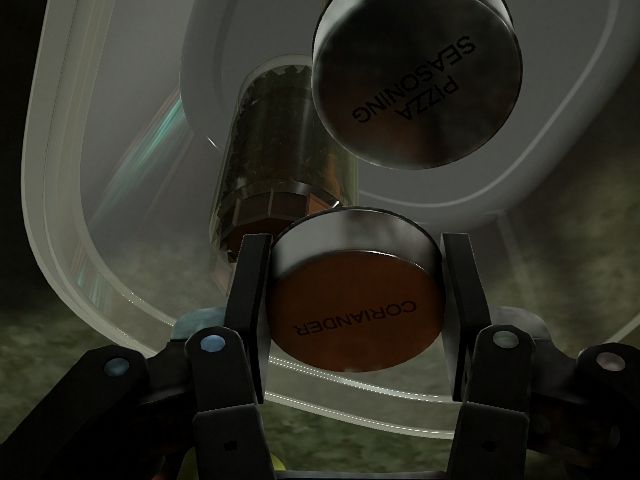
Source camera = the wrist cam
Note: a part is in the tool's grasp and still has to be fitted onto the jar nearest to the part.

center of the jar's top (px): (279, 269)
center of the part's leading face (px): (353, 273)
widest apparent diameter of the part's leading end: 180 px
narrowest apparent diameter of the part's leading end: 128 px
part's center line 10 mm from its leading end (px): (353, 303)
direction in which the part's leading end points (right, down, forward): [0.02, -0.67, 0.74]
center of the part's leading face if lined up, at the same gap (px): (277, 288)
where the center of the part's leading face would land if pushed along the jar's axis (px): (353, 254)
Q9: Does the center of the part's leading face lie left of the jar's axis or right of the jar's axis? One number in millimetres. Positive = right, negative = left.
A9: 18.8
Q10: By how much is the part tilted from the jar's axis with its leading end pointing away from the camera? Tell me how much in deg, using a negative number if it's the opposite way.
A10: -1
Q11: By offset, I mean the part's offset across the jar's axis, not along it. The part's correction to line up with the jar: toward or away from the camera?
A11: Away
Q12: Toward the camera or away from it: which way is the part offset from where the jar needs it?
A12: Toward
